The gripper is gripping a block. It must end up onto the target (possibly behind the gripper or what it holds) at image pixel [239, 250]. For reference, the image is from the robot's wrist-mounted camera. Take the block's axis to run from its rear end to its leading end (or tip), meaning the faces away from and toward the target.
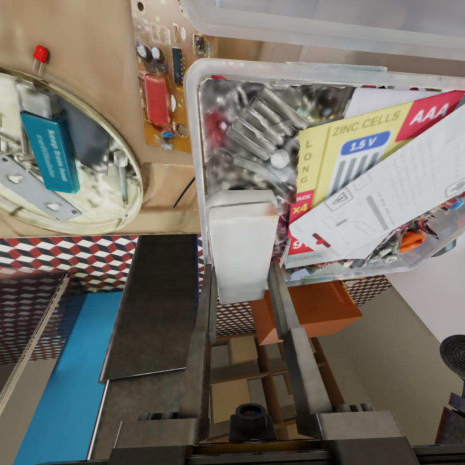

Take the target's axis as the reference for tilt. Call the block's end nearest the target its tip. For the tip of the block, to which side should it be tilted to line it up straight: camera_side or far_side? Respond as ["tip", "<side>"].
["tip", "camera_side"]
